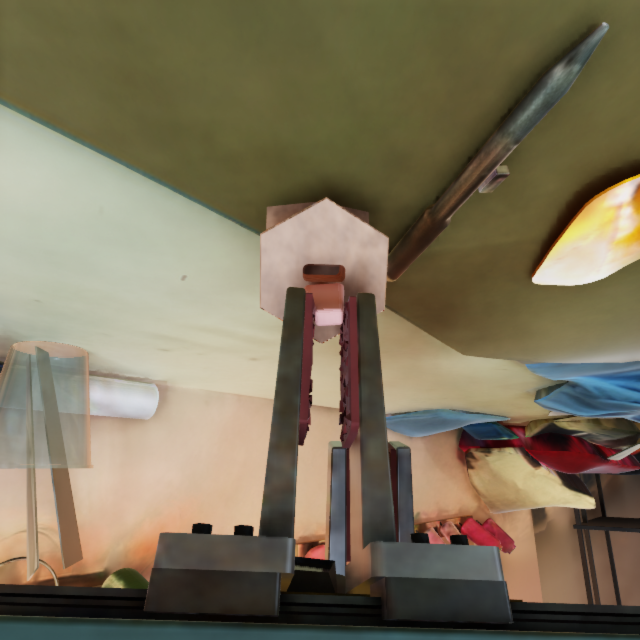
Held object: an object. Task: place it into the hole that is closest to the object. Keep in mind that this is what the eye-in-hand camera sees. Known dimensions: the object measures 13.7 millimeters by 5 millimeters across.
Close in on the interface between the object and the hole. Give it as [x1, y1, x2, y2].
[270, 250, 370, 350]
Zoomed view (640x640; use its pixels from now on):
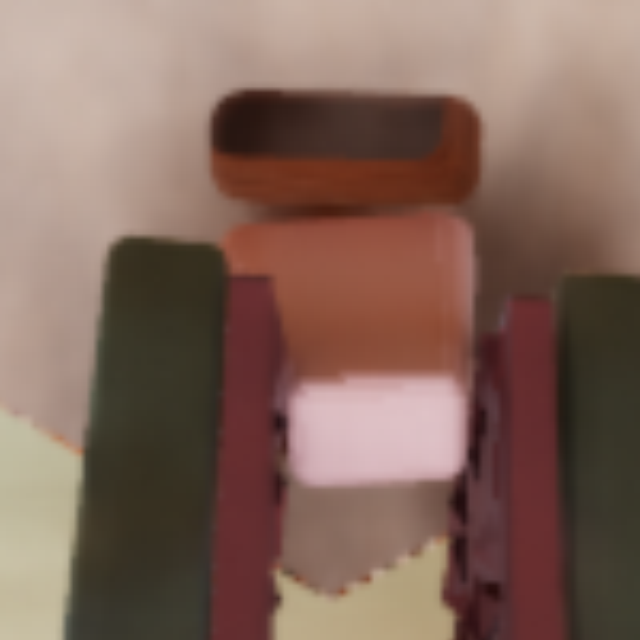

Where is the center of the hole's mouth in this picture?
[346, 148]

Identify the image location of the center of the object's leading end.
[345, 257]

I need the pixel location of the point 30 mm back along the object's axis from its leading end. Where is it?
[373, 411]

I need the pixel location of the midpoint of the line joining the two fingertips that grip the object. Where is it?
[370, 381]

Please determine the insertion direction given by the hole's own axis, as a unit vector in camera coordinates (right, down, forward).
[-0.06, -0.21, 0.98]

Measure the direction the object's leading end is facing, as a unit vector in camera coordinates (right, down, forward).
[-0.03, -0.29, 0.96]

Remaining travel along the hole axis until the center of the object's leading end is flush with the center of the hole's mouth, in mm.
Hard to tell from nearly end-on: probably 0 to 17 mm. A side view would settle it.

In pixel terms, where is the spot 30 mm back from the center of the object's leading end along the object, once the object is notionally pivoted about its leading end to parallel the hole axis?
[391, 360]

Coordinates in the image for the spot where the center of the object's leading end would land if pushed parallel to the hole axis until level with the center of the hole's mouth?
[342, 251]

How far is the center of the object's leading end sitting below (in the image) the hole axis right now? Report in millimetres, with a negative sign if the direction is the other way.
5.7

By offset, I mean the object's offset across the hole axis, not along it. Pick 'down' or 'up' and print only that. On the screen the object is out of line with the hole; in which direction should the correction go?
up

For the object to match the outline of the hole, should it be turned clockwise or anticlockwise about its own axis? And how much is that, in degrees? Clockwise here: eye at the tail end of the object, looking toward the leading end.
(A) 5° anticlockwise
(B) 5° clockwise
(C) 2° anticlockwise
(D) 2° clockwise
B

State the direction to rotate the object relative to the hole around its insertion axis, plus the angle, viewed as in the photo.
clockwise, 5°

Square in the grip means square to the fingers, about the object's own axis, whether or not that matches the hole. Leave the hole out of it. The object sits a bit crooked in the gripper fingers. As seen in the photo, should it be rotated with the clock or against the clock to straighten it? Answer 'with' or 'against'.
with

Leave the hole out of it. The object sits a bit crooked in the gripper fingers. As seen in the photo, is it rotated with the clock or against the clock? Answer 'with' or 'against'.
against

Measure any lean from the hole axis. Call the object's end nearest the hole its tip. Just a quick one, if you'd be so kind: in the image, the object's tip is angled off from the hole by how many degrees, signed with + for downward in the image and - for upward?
-4°

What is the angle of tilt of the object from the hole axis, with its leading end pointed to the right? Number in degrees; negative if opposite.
1
